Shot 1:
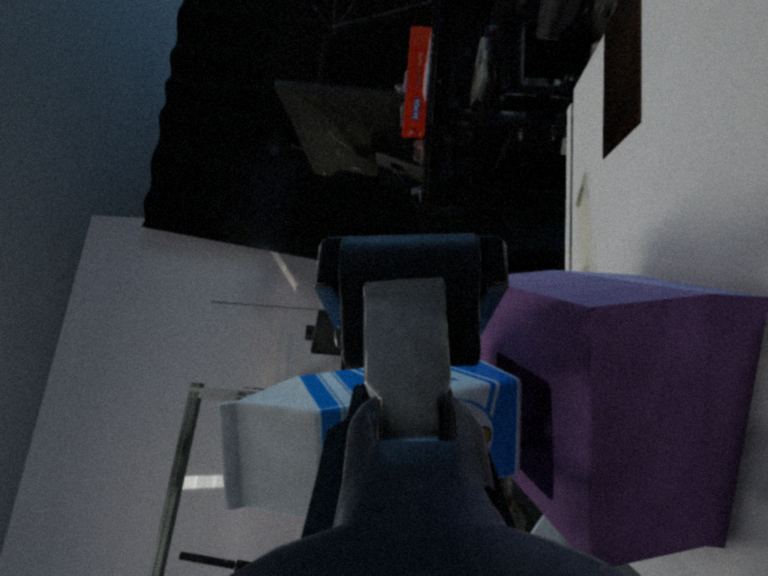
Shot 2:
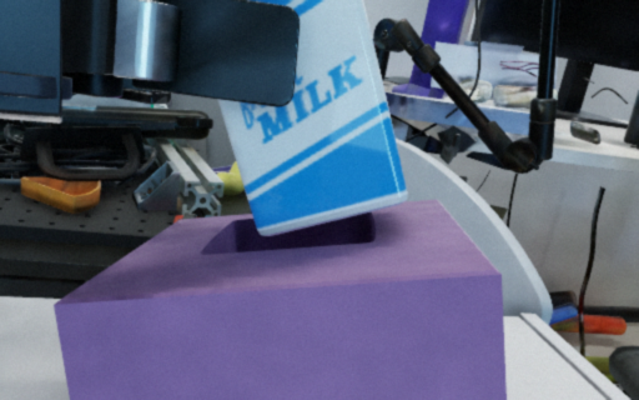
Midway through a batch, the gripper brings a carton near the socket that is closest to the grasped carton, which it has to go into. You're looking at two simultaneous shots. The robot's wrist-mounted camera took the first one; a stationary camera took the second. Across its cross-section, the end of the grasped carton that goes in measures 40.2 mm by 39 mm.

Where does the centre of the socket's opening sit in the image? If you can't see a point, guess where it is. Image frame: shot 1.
(521, 420)
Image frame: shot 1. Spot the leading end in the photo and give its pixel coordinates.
(494, 408)
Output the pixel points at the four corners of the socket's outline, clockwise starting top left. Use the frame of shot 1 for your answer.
(495, 350), (551, 384), (554, 506), (499, 446)
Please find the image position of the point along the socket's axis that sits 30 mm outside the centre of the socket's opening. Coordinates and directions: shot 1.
(448, 431)
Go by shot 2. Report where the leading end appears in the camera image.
(336, 205)
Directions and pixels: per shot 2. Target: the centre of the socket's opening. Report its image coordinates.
(294, 229)
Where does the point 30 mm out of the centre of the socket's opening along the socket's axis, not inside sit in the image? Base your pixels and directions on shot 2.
(283, 122)
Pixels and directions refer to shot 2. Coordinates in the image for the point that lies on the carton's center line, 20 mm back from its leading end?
(317, 135)
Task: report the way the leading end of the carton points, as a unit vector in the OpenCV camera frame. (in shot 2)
[0.26, 0.95, 0.19]
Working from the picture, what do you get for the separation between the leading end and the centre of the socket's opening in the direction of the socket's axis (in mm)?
6
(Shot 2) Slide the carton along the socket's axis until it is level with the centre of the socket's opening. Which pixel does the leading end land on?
(338, 226)
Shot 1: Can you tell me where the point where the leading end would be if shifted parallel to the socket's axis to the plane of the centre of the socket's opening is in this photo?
(507, 406)
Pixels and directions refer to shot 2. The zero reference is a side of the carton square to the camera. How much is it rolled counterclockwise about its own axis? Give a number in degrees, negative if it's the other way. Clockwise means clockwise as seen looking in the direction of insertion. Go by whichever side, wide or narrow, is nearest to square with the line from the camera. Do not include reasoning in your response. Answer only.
-5.4
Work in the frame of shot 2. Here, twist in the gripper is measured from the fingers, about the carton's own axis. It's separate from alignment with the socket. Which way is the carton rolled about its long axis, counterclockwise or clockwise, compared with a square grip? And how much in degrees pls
5.5° clockwise
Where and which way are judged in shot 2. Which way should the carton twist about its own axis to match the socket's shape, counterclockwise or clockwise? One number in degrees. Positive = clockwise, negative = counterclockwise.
-0.8
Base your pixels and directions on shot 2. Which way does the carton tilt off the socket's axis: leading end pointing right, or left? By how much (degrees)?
9.8° right
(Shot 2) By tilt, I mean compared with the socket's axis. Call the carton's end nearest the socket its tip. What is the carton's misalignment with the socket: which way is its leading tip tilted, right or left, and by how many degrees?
Right, 9.8 degrees
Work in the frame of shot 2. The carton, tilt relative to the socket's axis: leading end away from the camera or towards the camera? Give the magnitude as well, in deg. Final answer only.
1.8° away
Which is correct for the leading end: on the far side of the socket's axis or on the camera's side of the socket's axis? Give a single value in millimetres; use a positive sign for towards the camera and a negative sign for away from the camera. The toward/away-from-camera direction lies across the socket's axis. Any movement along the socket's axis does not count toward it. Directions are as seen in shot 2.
2
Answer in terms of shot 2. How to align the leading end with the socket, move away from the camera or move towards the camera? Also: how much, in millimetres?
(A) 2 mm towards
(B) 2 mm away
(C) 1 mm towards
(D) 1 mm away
B
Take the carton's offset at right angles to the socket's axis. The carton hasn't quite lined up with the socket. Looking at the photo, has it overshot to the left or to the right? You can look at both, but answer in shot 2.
It has overshot to the right.
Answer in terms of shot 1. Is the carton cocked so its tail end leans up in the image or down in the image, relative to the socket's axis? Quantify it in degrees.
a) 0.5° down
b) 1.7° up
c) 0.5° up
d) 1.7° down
d
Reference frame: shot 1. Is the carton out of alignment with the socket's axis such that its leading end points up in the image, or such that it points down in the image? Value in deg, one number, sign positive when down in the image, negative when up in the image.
-1.7
